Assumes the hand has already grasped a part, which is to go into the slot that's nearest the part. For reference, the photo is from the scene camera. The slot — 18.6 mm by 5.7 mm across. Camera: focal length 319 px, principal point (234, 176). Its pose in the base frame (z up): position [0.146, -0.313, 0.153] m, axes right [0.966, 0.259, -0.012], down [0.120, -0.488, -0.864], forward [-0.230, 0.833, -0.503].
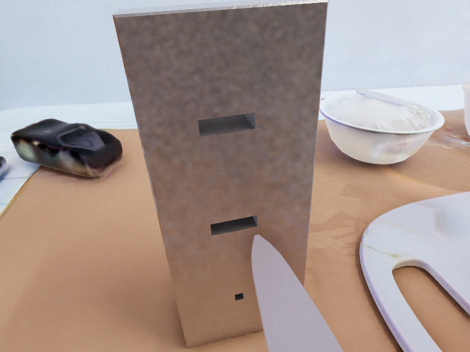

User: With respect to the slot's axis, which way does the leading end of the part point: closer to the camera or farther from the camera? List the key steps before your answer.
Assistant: Leading end at (256, 235)
30 mm back along its center line: (288, 311)
If it were straight, that would be at (289, 306)
The difference has a component of 3.6 px farther from the camera
At about 2.2 px/mm, that's 3.6 / 2.2 = 1.6 mm
Its rear end leans asin(1.6 / 30) = 3° that way, so its leading end points closer to the camera
=> closer
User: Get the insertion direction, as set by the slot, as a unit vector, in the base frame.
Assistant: [-0.48, 0.87, 0.00]
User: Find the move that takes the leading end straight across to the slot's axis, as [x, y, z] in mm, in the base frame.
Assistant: [-4.1, -2.3, -5.3]
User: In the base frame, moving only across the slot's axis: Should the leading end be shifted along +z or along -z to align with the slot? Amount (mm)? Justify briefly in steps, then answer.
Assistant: Move right ≈ -6.1 mm, along [0.83, 0.46, 0.31]
Move farther from the camera ≈ 3.6 mm, along [0.27, 0.15, -0.95]
z: -6.1 × 0.31 + 3.6 × -0.95 = -5.3 mm
=> -z, 5.3 mm
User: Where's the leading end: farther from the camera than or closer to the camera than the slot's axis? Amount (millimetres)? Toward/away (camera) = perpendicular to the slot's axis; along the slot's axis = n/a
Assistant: closer, 3.6 mm
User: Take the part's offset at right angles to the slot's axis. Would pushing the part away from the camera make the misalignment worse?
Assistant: No
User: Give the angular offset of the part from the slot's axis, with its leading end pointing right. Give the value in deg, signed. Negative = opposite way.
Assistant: +1
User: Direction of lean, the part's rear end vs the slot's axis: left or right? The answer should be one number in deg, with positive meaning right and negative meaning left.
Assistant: -1
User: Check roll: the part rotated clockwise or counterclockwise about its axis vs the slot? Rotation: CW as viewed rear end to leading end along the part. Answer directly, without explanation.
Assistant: clockwise
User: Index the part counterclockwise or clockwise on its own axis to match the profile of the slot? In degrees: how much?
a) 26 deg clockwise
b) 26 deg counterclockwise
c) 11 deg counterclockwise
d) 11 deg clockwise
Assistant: c
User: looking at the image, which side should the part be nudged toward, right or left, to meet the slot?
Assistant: left
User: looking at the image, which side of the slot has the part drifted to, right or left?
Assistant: right
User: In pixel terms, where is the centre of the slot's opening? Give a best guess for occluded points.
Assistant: (234, 225)
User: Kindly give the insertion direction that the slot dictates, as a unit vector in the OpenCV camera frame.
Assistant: [-0.24, -0.49, 0.84]
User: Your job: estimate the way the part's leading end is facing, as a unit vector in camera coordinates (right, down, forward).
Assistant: [-0.24, -0.54, 0.81]
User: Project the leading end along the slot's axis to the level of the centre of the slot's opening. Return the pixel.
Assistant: (246, 212)
